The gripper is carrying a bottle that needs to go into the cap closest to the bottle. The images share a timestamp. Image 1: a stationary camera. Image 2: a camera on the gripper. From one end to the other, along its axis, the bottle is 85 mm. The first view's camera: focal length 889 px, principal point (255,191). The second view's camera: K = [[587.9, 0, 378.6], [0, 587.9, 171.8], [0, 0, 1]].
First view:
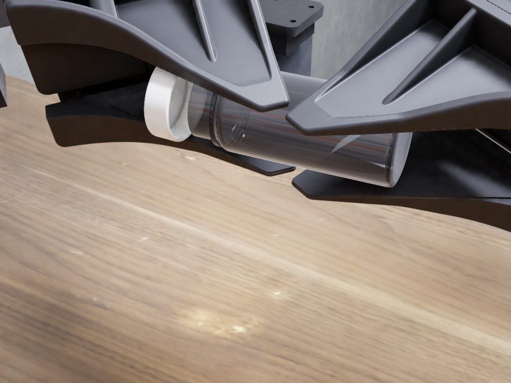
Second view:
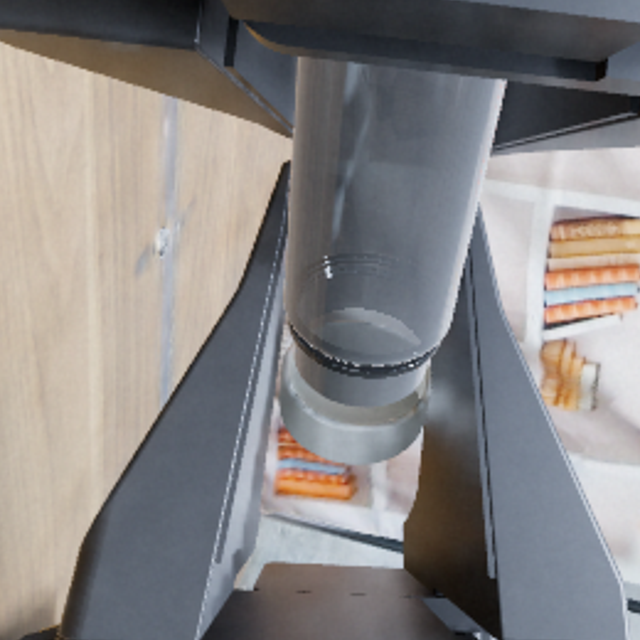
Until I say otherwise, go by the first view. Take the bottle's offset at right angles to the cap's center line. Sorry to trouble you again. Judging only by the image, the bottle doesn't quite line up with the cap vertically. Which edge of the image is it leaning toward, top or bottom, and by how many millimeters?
Top, 1.5 mm
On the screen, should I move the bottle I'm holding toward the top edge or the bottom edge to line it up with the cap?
bottom
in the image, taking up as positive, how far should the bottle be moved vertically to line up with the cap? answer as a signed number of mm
-1.5 mm
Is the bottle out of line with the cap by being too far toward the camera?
No
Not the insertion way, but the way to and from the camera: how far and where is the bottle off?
1.3 mm too far from the camera
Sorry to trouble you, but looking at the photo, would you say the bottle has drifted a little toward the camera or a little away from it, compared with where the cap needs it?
away
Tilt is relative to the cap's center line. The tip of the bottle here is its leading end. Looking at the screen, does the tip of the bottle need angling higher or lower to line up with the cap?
Higher
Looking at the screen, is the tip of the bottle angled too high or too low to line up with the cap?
Too low
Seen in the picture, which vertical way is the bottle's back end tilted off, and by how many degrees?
Up, 2°
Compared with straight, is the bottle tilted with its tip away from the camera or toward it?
It's tilted with its tip toward the camera.
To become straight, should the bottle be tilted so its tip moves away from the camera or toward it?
It should be tilted so its tip moves away from the camera.
